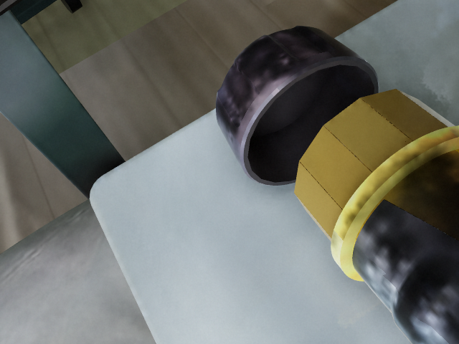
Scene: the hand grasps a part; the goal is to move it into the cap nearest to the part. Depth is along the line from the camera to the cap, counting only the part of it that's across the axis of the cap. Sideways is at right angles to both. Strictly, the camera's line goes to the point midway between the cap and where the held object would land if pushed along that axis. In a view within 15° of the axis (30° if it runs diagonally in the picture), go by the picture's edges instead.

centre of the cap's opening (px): (313, 128)
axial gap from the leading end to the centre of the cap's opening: 18.5 mm
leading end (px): (360, 157)
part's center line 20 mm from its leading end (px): (406, 200)
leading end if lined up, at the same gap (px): (347, 167)
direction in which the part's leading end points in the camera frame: [-0.43, -0.60, 0.67]
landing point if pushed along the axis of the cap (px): (325, 119)
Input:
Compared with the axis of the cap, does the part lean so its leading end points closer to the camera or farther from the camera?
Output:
farther
